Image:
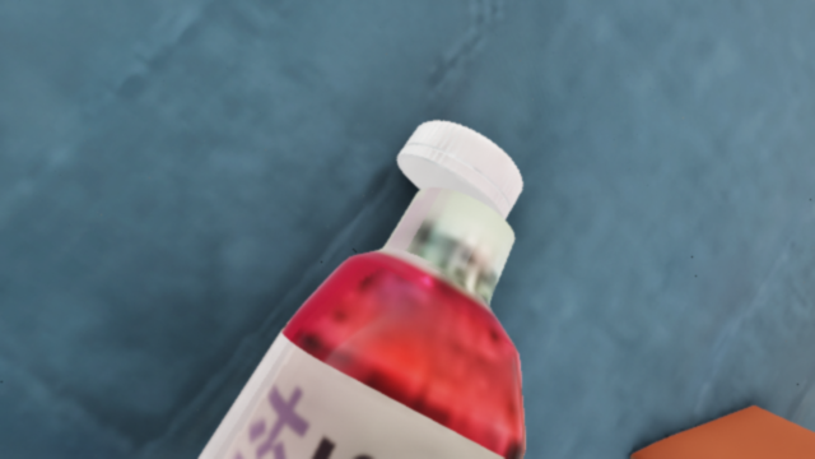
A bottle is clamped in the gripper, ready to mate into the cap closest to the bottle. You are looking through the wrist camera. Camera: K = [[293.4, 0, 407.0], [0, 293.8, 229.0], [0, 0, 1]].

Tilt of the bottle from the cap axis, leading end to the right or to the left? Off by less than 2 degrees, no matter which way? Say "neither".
left
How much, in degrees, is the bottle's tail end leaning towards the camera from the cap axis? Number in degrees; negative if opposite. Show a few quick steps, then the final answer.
If it were straight, the bottle would be seen about 77° from end-on
It's seen about 67° from end-on
Its tail end leans 77 - 67 = 10° nearer to the camera, so its leading end points further from the camera
So: 10
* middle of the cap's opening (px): (448, 191)
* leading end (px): (462, 219)
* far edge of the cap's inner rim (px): (443, 203)
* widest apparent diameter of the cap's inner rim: 110 px
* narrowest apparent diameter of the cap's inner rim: 31 px
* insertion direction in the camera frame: [0.55, -0.83, 0.09]
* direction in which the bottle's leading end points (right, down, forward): [0.48, -0.83, 0.27]
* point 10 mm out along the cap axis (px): (431, 217)
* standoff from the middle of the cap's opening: 5.4 mm
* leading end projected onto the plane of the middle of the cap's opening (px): (471, 205)
